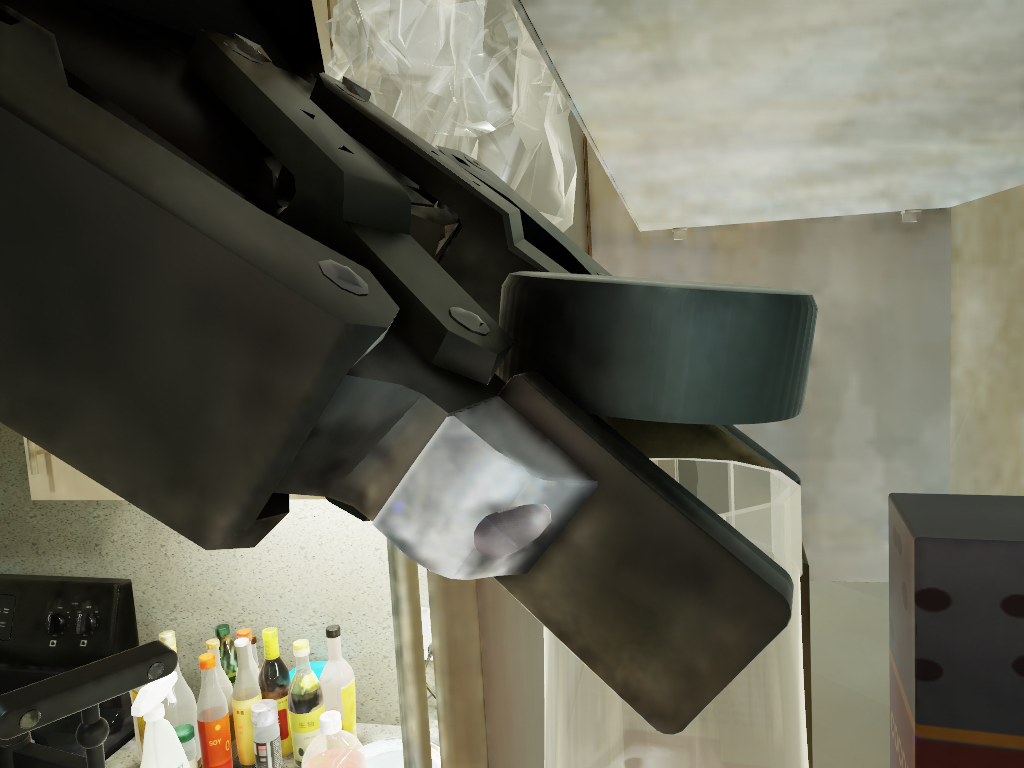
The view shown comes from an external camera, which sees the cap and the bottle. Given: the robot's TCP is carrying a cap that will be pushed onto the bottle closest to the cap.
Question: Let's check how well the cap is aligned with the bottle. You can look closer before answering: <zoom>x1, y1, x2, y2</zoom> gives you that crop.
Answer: <zoom>330, 170, 900, 740</zoom>
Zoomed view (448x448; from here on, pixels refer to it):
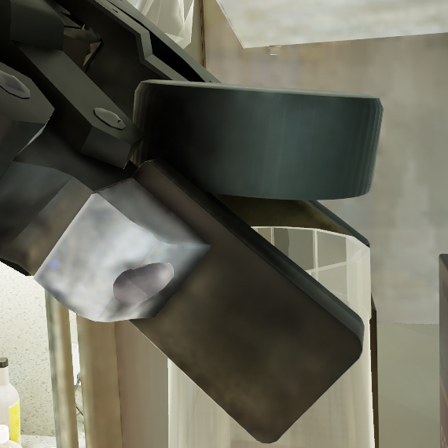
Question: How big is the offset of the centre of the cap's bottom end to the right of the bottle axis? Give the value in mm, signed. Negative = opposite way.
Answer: -2.4
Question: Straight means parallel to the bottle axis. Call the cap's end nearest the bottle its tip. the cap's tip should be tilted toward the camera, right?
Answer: yes
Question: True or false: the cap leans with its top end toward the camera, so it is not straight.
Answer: True
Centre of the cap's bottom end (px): (246, 175)
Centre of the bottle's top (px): (262, 246)
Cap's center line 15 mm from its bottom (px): (254, 89)
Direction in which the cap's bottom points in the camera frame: [-0.07, 0.98, 0.17]
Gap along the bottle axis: 12.9 mm
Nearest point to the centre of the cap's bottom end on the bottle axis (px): (260, 174)
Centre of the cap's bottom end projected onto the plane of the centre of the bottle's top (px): (248, 246)
